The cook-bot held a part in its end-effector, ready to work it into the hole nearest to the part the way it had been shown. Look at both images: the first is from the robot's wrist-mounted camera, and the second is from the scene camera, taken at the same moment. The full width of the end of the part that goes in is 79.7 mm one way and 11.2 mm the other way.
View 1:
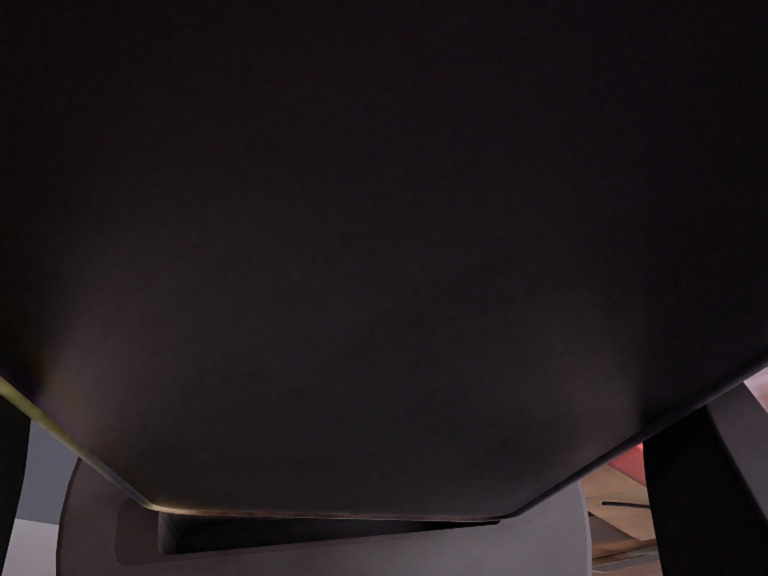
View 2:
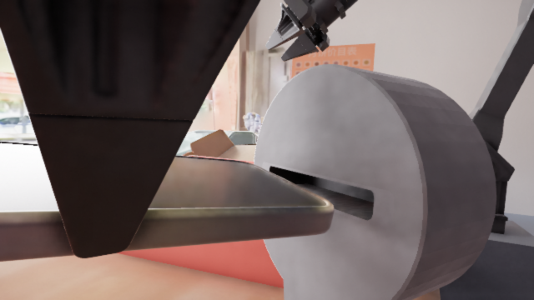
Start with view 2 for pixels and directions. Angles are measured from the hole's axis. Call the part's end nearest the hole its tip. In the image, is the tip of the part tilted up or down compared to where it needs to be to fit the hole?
down
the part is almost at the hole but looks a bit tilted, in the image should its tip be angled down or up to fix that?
its tip should be angled up.
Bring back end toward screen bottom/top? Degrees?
Toward screen bottom, 5°
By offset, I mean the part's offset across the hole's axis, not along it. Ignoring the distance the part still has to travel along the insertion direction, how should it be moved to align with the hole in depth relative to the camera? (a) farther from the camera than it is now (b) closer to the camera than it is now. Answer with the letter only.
a
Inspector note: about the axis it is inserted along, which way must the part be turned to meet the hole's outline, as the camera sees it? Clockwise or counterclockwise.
counterclockwise
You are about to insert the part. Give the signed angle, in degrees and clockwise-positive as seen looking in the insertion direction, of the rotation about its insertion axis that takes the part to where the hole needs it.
-7°
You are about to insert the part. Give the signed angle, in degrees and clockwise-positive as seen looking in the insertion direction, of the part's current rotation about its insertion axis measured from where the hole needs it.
+7°
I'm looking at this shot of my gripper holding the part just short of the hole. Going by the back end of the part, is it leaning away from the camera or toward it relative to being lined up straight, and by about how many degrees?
Toward the camera, 3°
